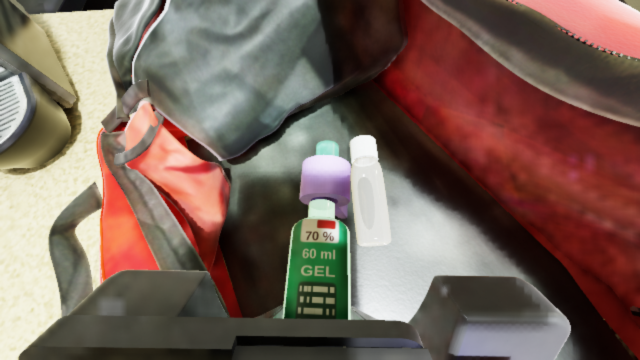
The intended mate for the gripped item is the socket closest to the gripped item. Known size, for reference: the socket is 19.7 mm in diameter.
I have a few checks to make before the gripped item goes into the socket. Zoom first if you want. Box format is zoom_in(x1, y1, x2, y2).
zoom_in(240, 170, 390, 320)
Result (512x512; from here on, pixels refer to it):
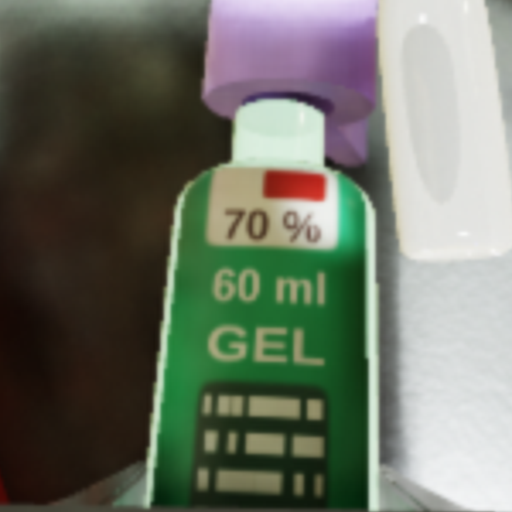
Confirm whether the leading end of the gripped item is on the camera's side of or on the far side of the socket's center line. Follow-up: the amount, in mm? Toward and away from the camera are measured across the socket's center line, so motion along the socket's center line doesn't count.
Unclear from this view: somewhere between 1 mm to the far side and 12 mm to the far side. A closer look or another angle would help.
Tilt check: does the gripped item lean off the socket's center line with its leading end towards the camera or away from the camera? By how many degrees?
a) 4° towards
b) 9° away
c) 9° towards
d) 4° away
b
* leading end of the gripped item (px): (279, 119)
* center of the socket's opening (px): (288, 106)
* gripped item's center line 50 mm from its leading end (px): (267, 367)
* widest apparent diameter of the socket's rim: 94 px
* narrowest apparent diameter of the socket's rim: 28 px
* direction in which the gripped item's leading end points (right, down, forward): [0.05, -0.86, 0.51]
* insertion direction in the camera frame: [0.06, -0.93, 0.37]
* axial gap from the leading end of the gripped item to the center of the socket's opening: 2 mm
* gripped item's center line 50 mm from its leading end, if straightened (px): (265, 371)
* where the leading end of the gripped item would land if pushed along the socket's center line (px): (280, 110)
